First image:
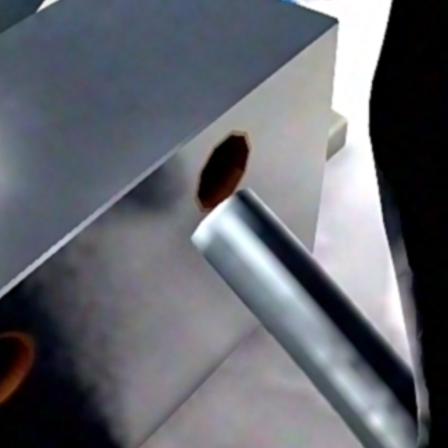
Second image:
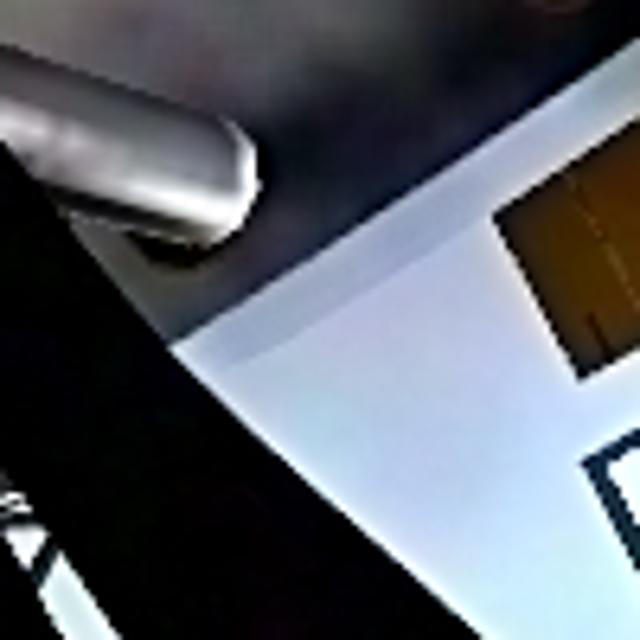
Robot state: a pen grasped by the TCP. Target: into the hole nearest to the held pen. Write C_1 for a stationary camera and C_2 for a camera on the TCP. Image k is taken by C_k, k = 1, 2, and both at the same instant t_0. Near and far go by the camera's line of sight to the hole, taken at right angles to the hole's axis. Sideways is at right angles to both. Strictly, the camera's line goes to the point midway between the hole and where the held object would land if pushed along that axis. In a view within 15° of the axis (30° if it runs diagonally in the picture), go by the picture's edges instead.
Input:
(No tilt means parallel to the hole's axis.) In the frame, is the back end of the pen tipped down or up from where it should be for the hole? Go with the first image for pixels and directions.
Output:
down
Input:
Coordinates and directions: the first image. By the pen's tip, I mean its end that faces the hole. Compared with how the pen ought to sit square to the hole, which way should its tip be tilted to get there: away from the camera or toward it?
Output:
Away from the camera
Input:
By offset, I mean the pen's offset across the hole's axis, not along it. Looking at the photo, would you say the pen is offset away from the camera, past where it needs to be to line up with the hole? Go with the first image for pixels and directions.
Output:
No
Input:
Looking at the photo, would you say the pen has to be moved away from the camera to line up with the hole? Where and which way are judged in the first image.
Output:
Yes
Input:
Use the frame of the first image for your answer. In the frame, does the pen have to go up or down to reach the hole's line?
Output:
It has to go up in the frame.
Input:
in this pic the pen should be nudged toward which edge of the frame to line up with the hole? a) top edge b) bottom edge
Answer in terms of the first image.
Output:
a
